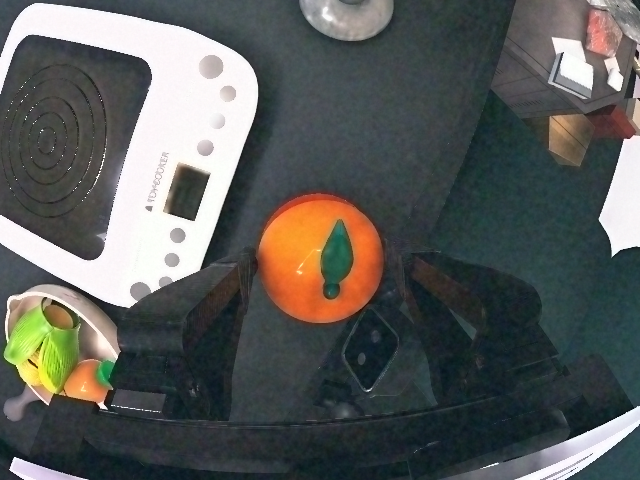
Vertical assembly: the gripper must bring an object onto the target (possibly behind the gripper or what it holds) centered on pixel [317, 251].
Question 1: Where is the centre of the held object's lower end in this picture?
(320, 259)
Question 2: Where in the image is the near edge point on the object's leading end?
(302, 202)
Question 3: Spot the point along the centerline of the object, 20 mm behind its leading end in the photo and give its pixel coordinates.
(325, 281)
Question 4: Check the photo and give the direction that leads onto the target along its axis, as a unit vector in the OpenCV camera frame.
[-0.09, -0.25, 0.96]
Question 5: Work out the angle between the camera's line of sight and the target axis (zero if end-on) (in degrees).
17.3
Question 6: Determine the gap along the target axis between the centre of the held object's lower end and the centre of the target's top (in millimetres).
14.4
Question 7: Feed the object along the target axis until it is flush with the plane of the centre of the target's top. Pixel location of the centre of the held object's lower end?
(317, 250)
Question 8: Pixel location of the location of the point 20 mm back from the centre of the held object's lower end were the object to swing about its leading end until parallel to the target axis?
(325, 273)
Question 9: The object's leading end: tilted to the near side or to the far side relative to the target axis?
Near side
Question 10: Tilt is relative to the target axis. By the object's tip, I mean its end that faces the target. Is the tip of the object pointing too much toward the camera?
Yes
